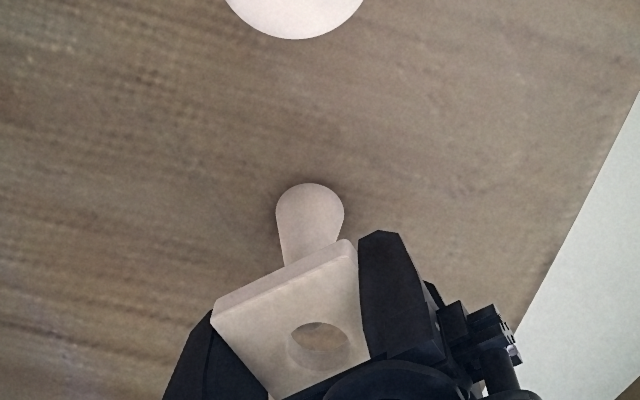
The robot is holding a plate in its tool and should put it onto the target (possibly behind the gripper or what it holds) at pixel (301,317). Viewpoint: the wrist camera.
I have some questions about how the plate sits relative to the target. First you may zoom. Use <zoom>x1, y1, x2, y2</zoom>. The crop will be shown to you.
<zoom>210, 120, 490, 400</zoom>
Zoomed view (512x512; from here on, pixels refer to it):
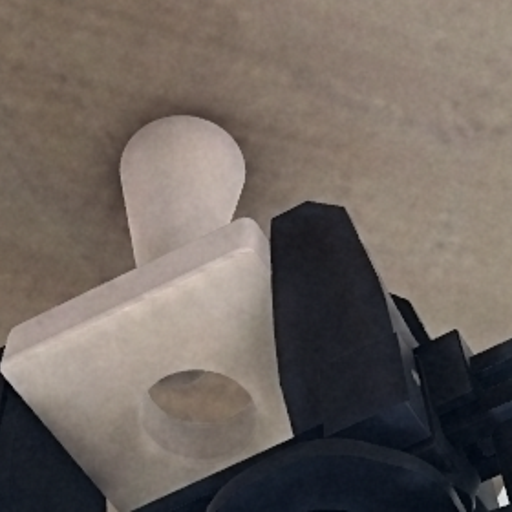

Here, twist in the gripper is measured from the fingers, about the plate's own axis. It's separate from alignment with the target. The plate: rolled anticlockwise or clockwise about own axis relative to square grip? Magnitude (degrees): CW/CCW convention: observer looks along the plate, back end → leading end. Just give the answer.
clockwise, 1 deg

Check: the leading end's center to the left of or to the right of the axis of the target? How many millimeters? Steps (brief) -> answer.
Leading end at (203, 375), target at (167, 361)
Gap along the axis ≈ 0.9 mm
Pushed straight on, it lands at (203, 372)
Its miss has a component of 36.9 px to the right
Scale that way ≈ 6.38 px/mm
Offset = 36.9 / 6.38 = 5.8 mm
So: right, 5.8 mm

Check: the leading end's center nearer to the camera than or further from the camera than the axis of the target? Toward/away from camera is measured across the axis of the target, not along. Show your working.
Leading end at (203, 375), target at (167, 361)
Gap along the axis ≈ 0.9 mm
Pushed straight on, it lands at (203, 372)
Its miss has a component of 8.2 px further from the camera
Scale that way ≈ 5.09 px/mm
Offset = 8.2 / 5.09 = 1.6 mm
So: further

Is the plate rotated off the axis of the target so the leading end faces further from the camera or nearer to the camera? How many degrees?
0 deg

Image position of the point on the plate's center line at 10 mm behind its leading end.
(200, 417)

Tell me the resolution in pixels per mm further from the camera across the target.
5.1

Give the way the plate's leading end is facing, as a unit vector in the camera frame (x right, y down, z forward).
[0.04, -0.47, 0.88]
